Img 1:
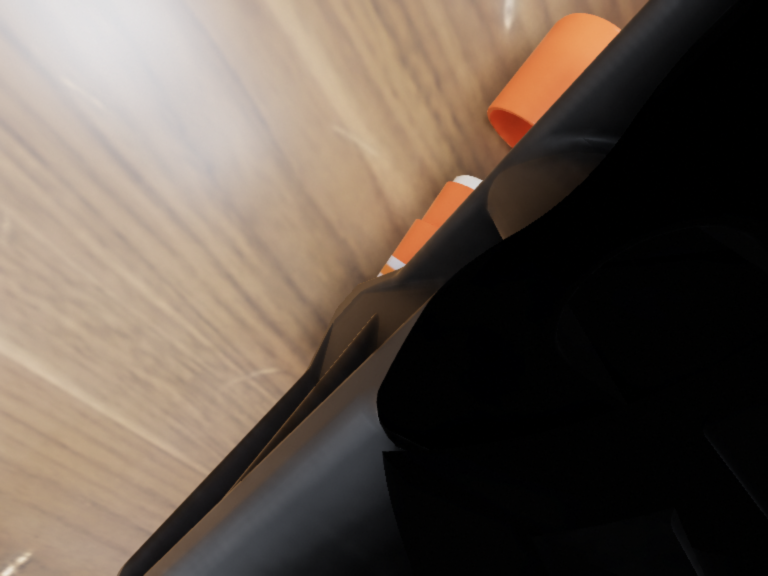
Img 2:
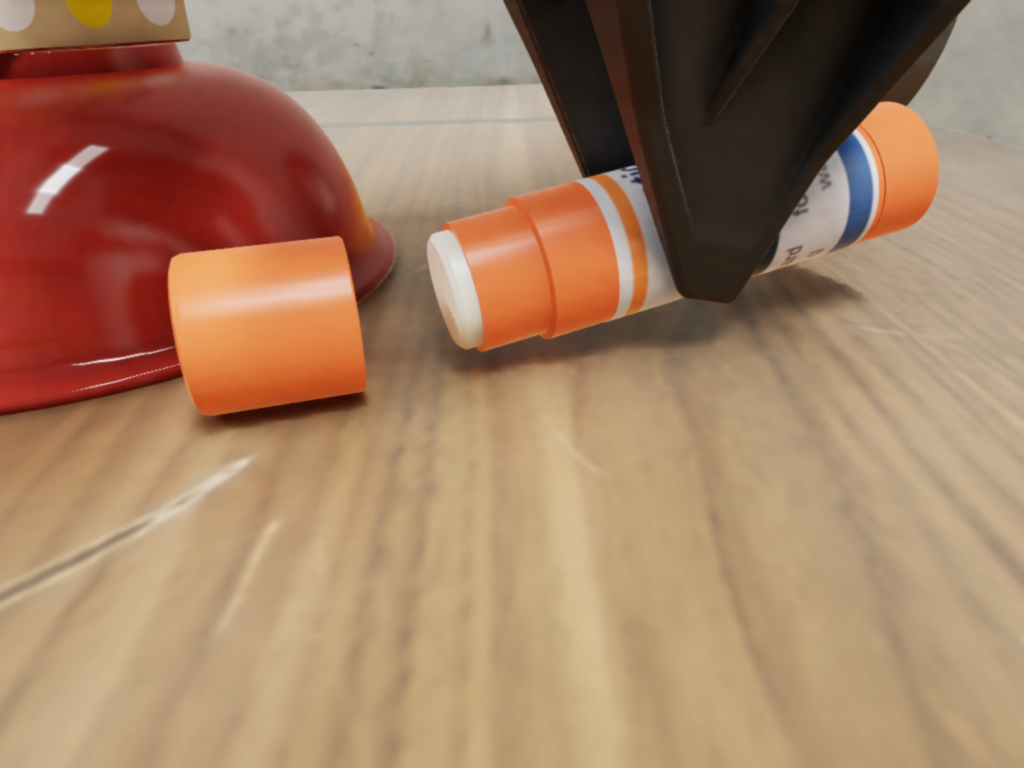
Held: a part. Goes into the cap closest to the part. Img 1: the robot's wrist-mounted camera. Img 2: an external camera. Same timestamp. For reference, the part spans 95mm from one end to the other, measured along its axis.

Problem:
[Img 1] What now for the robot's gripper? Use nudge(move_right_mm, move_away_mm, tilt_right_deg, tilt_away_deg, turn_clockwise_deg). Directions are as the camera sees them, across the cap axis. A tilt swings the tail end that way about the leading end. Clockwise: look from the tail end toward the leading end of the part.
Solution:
nudge(-1.9, 0.0, -5, 6, 0)
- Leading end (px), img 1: (490, 196)
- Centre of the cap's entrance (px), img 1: (526, 141)
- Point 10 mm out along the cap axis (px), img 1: (500, 173)
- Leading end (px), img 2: (443, 293)
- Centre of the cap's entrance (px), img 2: (352, 314)
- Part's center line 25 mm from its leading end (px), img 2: (574, 256)
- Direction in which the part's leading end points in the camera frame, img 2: [-0.93, 0.30, -0.21]
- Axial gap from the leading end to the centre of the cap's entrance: 16.1 mm
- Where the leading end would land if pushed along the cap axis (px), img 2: (350, 306)
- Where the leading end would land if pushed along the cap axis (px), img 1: (531, 146)
